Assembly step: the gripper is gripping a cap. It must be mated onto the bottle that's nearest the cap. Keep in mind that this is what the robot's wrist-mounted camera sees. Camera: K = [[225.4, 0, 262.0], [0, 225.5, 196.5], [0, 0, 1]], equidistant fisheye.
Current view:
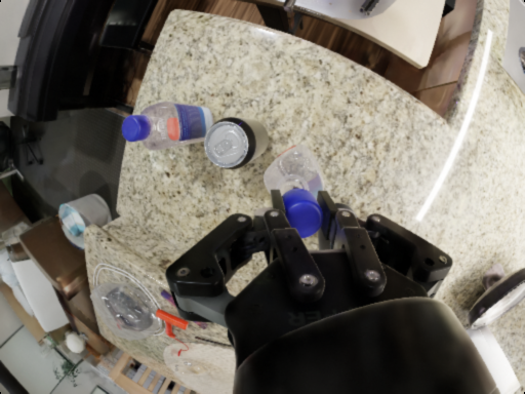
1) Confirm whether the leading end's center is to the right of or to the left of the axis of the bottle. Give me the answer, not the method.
right
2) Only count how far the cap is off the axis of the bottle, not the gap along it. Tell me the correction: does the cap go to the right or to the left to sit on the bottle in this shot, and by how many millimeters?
To the left, 6.4 millimeters
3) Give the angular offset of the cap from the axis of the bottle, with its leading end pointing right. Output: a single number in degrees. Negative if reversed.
-12.6
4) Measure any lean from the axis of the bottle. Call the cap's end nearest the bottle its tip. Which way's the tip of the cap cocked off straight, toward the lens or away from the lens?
Toward
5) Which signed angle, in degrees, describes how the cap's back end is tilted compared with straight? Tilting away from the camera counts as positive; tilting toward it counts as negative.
+3.8°
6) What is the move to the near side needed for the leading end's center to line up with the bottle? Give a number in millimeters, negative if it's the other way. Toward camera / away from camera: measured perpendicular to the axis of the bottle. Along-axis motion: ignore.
-3.5
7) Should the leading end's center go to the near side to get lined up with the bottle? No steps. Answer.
no
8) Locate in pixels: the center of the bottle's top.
(291, 196)
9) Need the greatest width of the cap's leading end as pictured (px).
40 px
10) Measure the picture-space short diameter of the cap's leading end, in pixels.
35 px
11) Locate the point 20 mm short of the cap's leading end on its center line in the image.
(302, 219)
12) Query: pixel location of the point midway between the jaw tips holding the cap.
(297, 201)
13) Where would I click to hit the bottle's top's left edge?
(277, 194)
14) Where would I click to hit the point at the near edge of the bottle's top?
(293, 183)
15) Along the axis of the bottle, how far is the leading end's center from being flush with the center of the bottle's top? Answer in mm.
Can't tell exactly from this far: roughly 15 to 36 mm. A closer look would help.
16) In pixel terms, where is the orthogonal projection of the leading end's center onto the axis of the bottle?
(288, 209)
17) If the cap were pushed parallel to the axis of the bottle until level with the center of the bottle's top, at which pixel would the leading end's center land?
(298, 194)
